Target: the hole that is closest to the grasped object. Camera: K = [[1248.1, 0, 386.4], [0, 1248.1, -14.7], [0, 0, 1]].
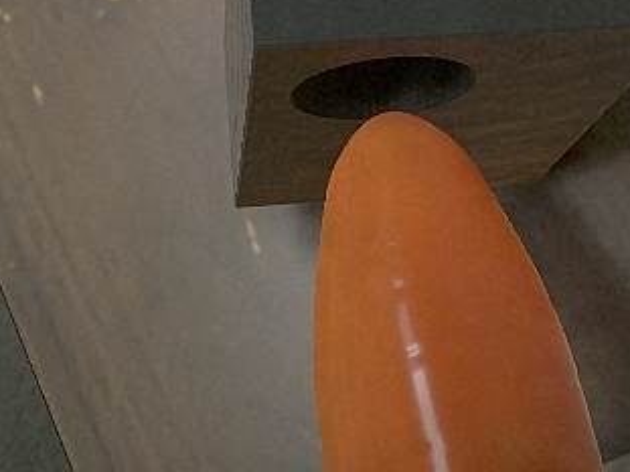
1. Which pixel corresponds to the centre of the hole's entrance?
(383, 89)
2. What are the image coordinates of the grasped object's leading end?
(385, 114)
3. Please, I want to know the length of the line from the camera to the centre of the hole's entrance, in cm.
20.4 cm
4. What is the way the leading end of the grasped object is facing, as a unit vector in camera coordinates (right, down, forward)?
[-0.20, -0.90, 0.39]
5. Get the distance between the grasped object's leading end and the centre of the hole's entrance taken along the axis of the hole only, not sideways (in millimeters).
6
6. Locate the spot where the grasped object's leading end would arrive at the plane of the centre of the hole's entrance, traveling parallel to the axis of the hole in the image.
(381, 80)
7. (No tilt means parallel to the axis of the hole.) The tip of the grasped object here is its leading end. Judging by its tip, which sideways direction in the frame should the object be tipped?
Right
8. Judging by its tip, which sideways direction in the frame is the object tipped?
Left
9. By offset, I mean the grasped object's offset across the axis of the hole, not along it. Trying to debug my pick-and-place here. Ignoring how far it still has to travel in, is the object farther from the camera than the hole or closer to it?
Closer
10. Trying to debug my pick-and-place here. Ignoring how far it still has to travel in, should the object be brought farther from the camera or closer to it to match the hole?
Farther
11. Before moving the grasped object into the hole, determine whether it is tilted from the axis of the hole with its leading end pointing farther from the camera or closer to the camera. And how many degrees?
0°
